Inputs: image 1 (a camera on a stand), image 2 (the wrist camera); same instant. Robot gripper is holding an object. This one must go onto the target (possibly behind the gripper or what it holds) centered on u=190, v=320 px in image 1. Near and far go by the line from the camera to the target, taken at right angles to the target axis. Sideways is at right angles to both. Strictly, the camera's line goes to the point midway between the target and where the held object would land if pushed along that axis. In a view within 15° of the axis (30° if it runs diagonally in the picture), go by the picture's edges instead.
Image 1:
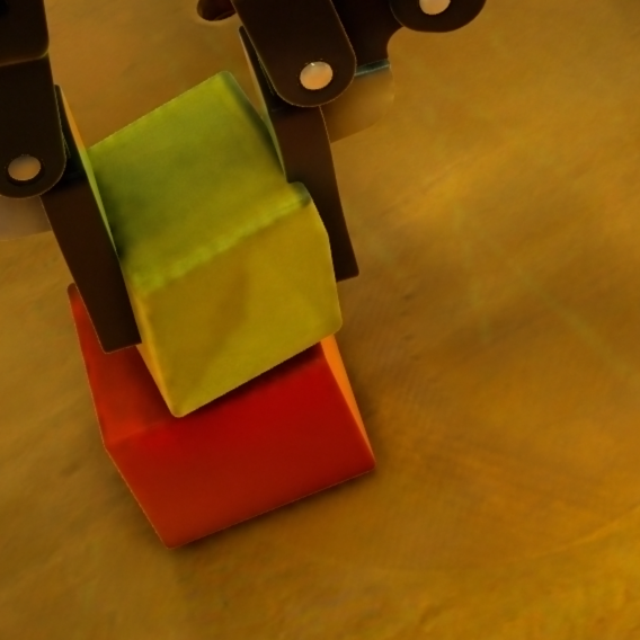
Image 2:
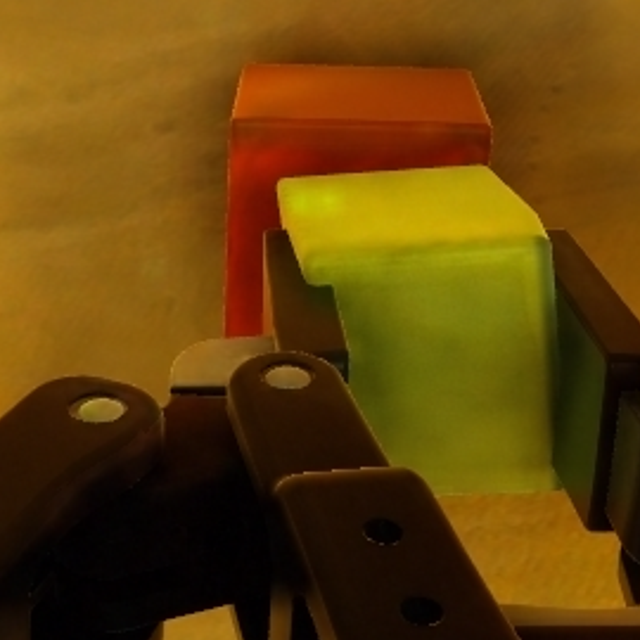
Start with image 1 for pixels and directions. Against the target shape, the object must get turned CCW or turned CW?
CW
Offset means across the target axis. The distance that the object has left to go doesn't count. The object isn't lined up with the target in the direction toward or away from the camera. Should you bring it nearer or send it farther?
Farther
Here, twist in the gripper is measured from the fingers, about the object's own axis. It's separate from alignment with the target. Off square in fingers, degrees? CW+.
-9°
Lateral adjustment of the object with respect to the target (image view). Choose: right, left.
Left
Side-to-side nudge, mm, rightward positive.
-5.3 mm
